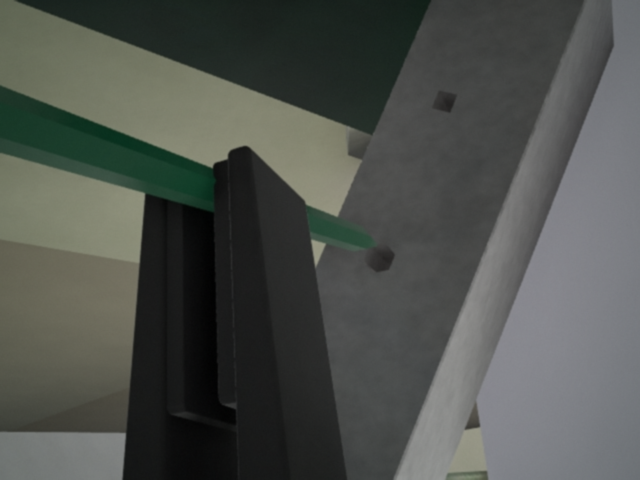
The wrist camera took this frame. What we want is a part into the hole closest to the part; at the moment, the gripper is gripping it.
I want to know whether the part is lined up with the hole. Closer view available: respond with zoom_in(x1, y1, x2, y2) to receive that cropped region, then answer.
zoom_in(310, 210, 410, 310)
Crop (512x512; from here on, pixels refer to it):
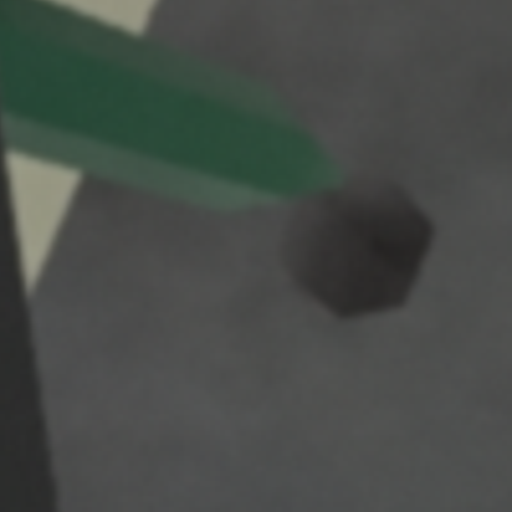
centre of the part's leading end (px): (337, 178)
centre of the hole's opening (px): (352, 245)
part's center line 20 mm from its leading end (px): (229, 143)
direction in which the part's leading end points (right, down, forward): [0.35, 0.10, 0.93]
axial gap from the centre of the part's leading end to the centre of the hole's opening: 0.21 cm
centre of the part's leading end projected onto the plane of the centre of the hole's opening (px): (348, 189)
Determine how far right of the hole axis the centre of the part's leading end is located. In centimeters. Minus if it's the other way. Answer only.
-0.02
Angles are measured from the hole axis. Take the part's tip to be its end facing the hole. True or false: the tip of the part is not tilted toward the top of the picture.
False
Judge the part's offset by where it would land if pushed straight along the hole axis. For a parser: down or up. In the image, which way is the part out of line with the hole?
up
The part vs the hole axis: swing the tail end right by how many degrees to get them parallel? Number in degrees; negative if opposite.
0
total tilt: 11°
